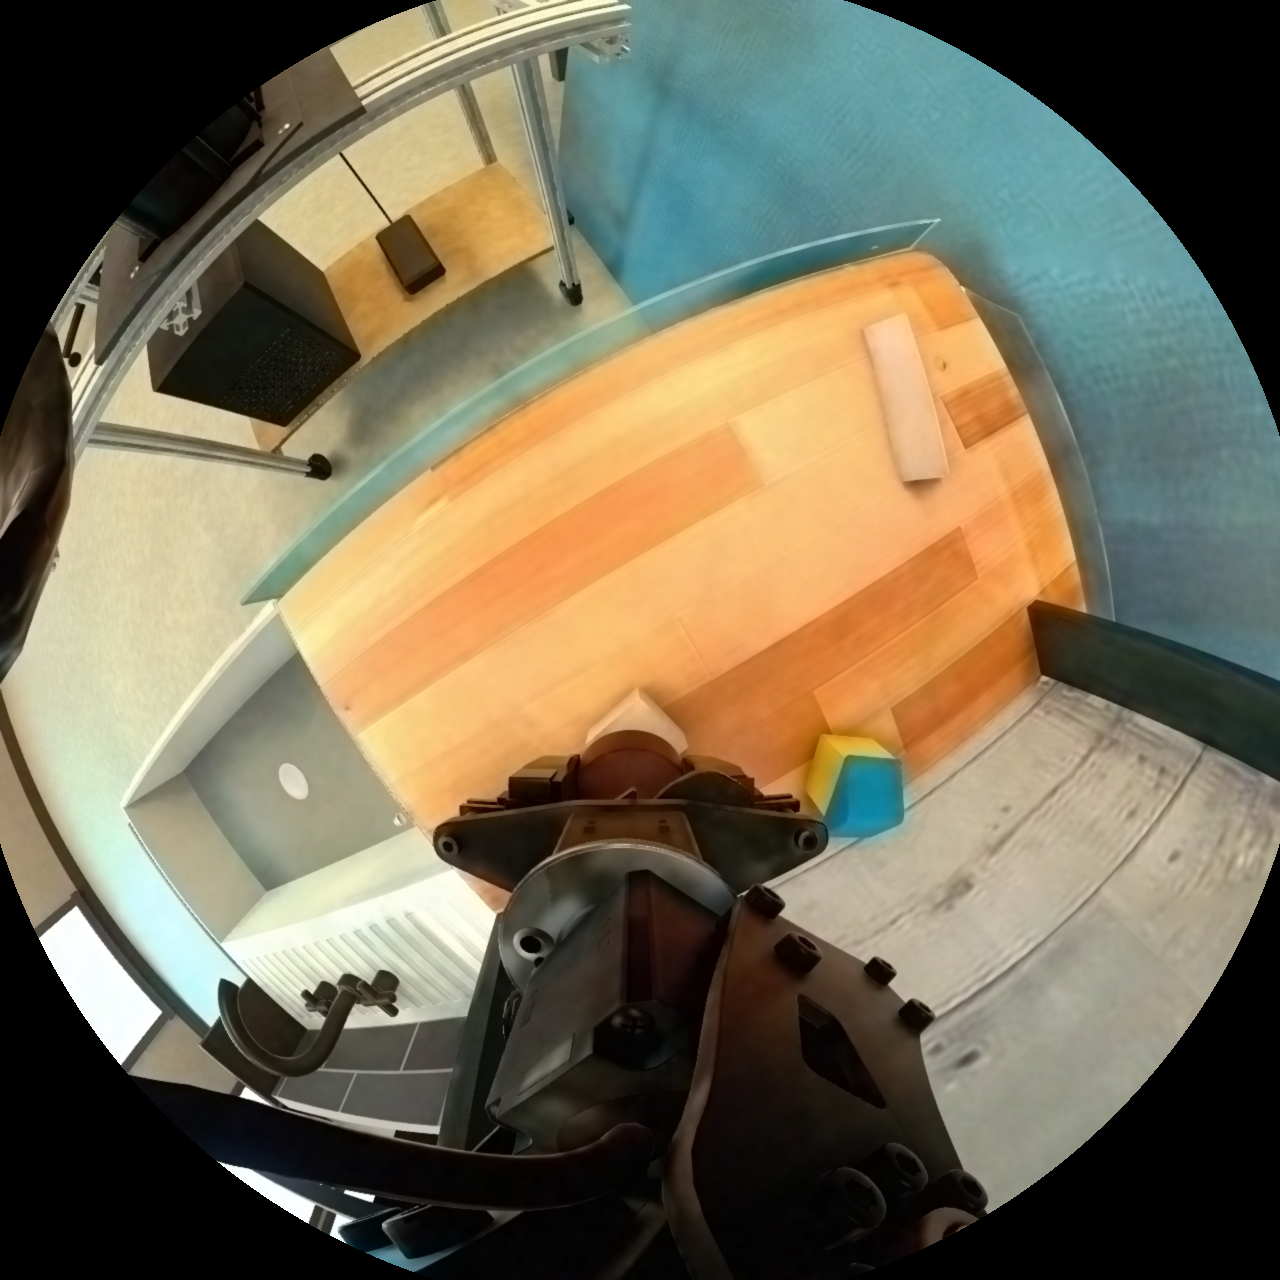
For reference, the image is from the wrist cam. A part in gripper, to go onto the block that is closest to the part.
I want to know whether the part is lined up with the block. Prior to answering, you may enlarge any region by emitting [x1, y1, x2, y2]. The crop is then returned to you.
[540, 660, 730, 850]
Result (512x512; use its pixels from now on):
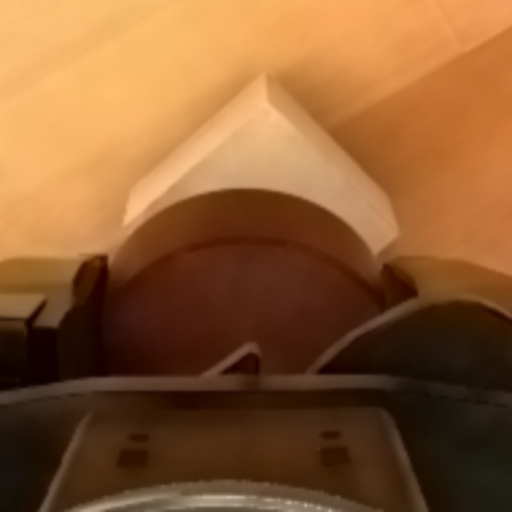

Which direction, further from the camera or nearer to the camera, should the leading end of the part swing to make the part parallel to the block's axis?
Further

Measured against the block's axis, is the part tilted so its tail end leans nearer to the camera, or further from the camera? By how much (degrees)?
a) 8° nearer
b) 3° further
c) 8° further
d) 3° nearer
c

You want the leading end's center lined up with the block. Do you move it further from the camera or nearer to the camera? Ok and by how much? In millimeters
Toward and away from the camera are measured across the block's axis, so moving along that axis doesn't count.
Nearer, 6.9 mm

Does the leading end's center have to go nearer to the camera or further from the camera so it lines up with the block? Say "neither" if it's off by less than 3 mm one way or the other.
Nearer

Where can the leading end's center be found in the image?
(245, 304)

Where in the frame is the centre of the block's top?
(261, 232)

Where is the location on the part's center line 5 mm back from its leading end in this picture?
(245, 324)

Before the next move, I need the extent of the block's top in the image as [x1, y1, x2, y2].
[120, 98, 402, 354]

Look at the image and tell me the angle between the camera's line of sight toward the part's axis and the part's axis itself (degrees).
36°

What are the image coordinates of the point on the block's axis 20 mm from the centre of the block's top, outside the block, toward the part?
(264, 293)

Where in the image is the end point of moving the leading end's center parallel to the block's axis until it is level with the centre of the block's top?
(244, 274)

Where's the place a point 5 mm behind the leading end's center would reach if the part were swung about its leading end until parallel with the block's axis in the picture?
(245, 320)

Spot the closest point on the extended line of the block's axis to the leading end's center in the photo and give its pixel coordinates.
(263, 260)
